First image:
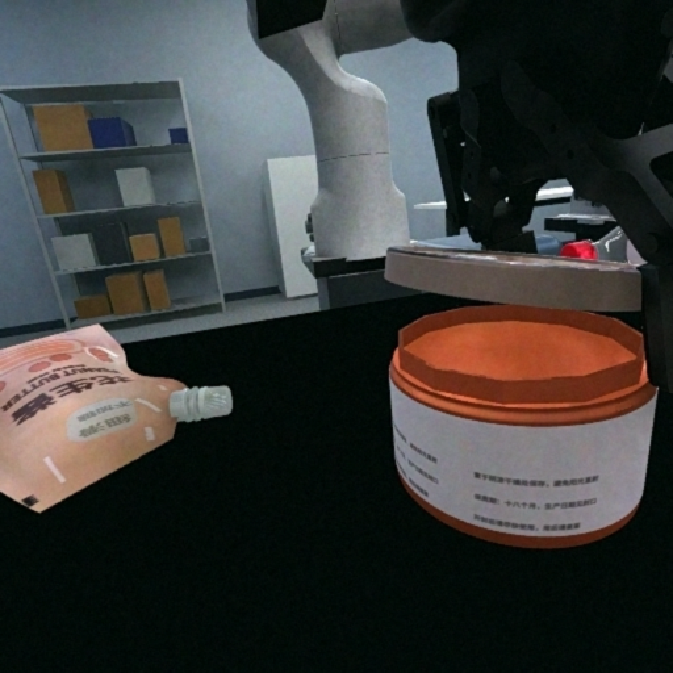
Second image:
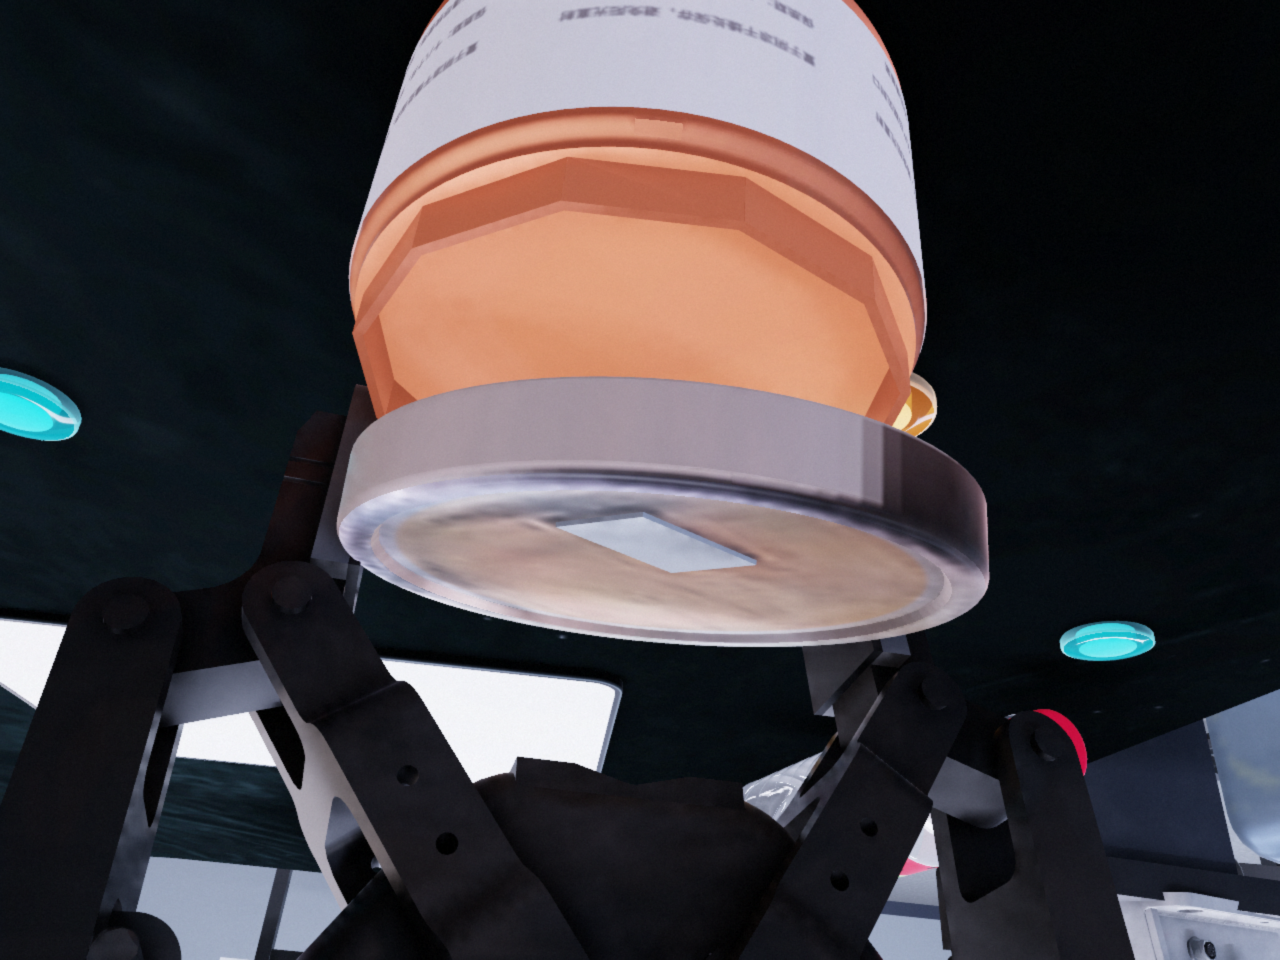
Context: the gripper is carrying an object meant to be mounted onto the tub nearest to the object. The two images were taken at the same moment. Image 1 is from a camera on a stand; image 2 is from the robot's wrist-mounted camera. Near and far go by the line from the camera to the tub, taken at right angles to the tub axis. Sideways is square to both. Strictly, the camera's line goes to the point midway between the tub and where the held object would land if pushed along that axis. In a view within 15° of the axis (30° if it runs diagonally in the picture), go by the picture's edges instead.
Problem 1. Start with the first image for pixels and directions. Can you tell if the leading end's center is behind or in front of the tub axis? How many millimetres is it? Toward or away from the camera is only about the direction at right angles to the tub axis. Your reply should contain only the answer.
behind, 7.2 mm
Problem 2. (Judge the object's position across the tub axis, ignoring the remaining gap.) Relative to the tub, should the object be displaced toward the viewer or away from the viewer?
Toward the viewer
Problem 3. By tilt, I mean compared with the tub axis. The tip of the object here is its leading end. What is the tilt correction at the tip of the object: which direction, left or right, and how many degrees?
Right, 8°
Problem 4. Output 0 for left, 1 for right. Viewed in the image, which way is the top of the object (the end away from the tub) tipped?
1
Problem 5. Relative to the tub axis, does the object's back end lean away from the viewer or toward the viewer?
away
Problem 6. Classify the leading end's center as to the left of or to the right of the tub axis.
left
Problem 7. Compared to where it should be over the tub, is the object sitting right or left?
left
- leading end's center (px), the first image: [506, 286]
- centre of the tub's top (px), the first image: [509, 333]
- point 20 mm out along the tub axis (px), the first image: [511, 276]
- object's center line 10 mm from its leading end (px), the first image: [511, 258]
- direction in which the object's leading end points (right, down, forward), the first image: [-0.07, 0.97, 0.25]
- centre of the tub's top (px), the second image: [629, 405]
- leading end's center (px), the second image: [663, 512]
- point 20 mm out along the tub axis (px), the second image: [617, 528]
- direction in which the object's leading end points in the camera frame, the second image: [0.09, -0.94, 0.34]
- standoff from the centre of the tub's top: 14.8 mm
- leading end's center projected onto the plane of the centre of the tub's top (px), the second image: [669, 425]
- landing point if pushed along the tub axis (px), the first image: [505, 327]
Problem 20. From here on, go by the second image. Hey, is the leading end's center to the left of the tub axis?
no
